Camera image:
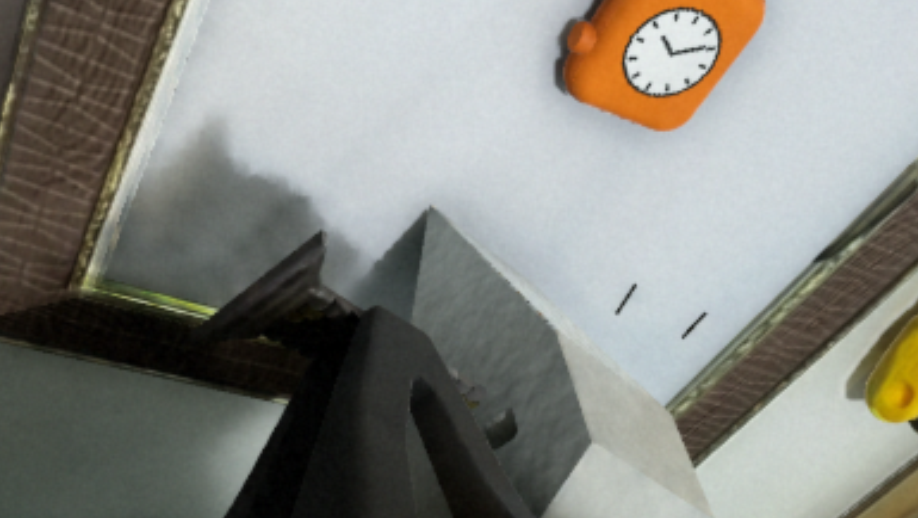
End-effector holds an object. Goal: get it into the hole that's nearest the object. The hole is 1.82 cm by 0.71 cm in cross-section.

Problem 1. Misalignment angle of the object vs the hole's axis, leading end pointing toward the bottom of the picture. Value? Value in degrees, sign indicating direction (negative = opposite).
-1
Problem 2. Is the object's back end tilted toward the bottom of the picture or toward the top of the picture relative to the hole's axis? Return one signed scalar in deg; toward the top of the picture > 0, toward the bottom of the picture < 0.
-1
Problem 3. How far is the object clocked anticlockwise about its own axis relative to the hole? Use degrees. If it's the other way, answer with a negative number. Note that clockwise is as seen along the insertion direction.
-4
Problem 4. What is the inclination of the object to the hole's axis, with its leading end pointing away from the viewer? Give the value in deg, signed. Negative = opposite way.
+1
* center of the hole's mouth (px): (481, 442)
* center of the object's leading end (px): (467, 409)
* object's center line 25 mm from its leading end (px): (379, 360)
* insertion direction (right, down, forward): [0.67, 0.48, 0.56]
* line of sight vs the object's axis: 47 degrees
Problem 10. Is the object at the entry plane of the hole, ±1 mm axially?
no
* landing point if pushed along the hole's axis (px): (491, 423)
